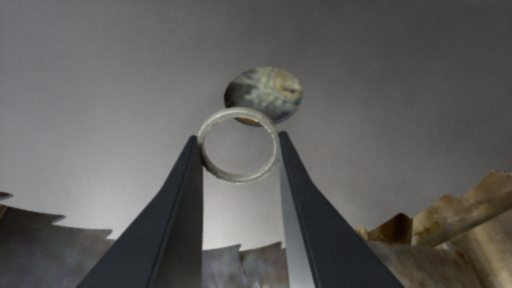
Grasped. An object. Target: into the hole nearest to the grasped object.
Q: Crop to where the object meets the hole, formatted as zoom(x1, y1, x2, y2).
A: zoom(150, 0, 360, 210)
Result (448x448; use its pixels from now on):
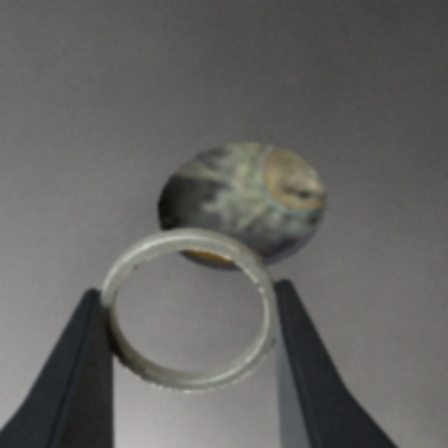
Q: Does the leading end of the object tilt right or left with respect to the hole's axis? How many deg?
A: Right, 1 deg
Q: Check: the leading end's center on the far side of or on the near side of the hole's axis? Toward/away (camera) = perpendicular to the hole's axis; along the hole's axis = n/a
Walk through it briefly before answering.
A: Leading end at (190, 310), hole at (242, 212)
Gap along the axis ≈ 16.8 mm
Pushed straight in, it lands at (187, 241)
Its miss has a component of 24.3 px to the far side
Scale that way ≈ 3.99 px/mm
Offset = 24.3 / 3.99 = 6.1 mm
So: Far side
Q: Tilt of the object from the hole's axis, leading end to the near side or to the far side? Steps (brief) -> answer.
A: Leading end at (190, 310)
10 mm back along its center line: (188, 341)
If it were straight, that would be at (192, 357)
The difference has a component of 12.8 px to the near side
At about 3.72 px/mm, that's 12.8 / 3.72 = 3.4 mm
Its back end leans asin(3.4 / 10) = 20° that way, so its leading end points to the far side
So: Far side
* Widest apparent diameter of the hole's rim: 170 px
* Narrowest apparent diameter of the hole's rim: 127 px
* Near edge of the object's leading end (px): (182, 228)
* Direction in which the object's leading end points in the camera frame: [-0.02, -0.50, 0.87]
